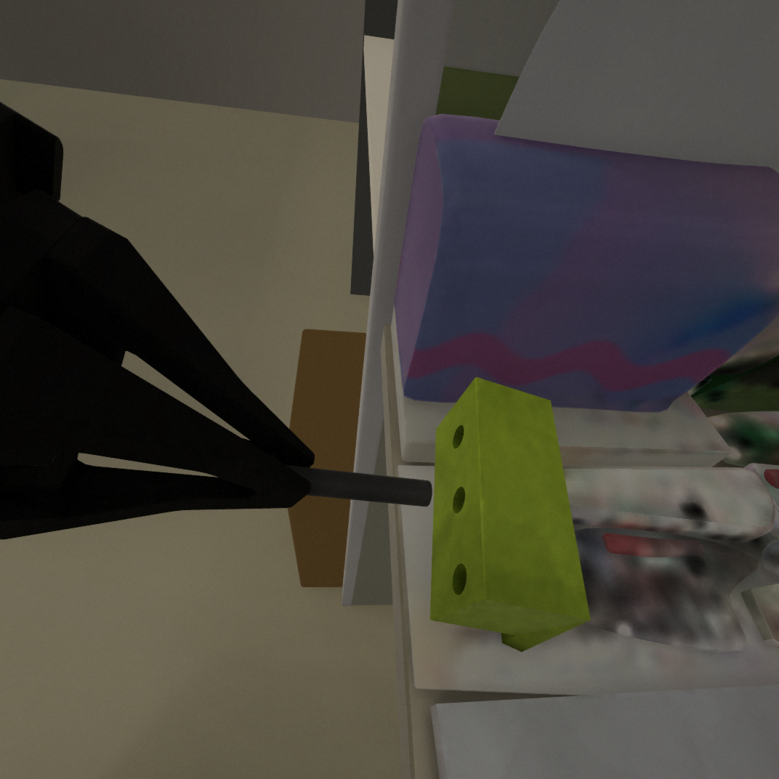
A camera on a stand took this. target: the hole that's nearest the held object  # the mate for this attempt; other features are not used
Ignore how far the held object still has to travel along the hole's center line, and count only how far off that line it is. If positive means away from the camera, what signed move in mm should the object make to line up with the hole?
+4.5 mm

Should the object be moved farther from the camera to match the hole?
Yes

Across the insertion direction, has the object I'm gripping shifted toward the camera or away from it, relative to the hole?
It has shifted toward the camera.

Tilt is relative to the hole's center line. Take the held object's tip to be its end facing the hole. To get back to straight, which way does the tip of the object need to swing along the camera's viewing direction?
Away from the camera

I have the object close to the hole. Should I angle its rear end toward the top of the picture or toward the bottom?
Top
